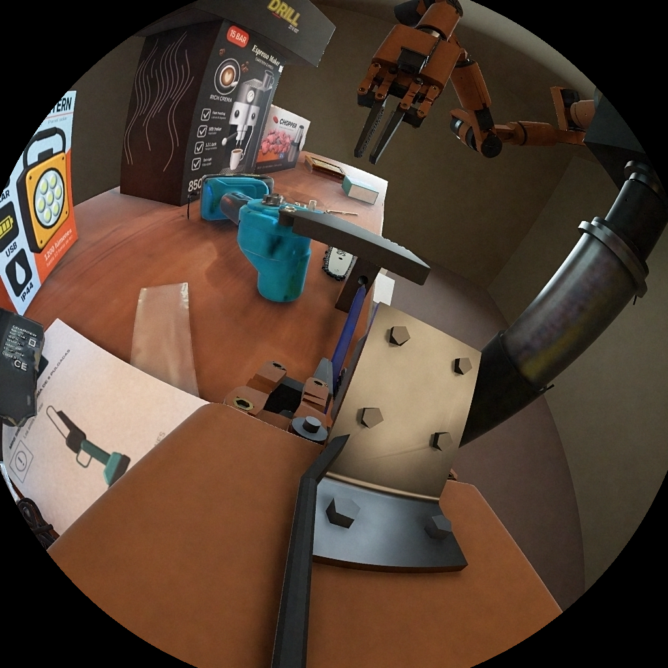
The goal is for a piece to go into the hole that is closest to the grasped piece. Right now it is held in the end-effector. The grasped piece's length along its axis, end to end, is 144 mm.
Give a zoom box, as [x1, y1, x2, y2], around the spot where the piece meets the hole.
[310, 230, 410, 330]
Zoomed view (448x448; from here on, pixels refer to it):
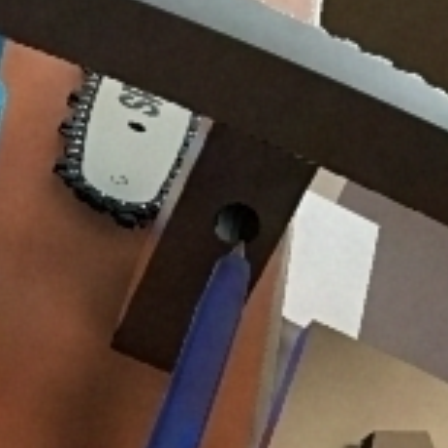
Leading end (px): (241, 242)
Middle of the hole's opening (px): (237, 224)
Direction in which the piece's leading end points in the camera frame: [0.27, -0.78, 0.57]
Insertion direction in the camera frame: [0.20, -0.65, 0.73]
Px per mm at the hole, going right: 4.5
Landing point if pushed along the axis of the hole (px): (244, 225)
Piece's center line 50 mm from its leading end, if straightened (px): (214, 380)

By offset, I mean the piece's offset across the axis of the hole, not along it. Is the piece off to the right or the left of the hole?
It's off to the right.

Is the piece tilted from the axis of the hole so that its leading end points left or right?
Right

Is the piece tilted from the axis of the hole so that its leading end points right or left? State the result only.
Right

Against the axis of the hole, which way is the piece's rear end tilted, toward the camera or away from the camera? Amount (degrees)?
Away, 12 degrees

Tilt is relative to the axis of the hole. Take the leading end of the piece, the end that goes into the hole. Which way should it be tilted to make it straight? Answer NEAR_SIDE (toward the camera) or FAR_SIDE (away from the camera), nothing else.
FAR_SIDE
